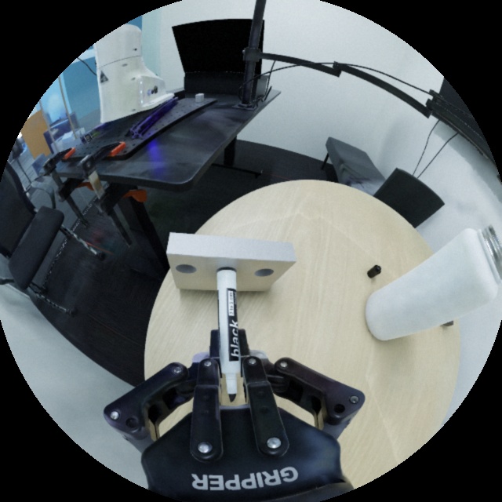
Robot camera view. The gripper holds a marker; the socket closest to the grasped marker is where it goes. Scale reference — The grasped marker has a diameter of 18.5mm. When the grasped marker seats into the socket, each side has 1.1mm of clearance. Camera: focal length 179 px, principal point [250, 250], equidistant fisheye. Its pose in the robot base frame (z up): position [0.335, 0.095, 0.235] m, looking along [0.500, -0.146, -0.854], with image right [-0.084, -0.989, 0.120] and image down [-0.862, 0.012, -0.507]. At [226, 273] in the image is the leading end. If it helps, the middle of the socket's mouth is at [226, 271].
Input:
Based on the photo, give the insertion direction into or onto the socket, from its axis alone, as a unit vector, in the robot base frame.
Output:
[1.00, 0.00, 0.00]

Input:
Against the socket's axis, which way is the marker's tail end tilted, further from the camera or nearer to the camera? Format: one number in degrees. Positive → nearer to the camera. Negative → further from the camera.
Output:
1

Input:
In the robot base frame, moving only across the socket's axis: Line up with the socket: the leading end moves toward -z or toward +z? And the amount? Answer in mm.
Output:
Unclear from this view: somewhere between 11.0 mm -z and 1.0 mm -z. I'd look again from closer, or from another side.

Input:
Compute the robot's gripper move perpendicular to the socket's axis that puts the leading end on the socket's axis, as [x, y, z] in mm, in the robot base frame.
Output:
[0.0, 0.2, -3.0]

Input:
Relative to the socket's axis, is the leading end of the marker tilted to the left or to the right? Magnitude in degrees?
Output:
Right, 1°

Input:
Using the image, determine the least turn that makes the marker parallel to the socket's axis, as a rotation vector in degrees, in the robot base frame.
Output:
[0, -1, 1]

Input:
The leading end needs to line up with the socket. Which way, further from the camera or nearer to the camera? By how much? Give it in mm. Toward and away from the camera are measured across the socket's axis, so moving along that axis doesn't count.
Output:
Can't tell exactly from this view: somewhere between 5.0 mm nearer and 6.0 mm further. I'd look again from closer, or from another side.
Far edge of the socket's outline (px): [226, 275]
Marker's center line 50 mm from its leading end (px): [228, 325]
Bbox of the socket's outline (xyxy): [215, 266, 236, 275]
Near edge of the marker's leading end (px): [226, 269]
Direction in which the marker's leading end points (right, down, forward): [-0.07, -0.86, 0.51]
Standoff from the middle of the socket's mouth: 3.6 mm
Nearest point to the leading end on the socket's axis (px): [226, 274]
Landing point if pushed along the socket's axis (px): [226, 270]
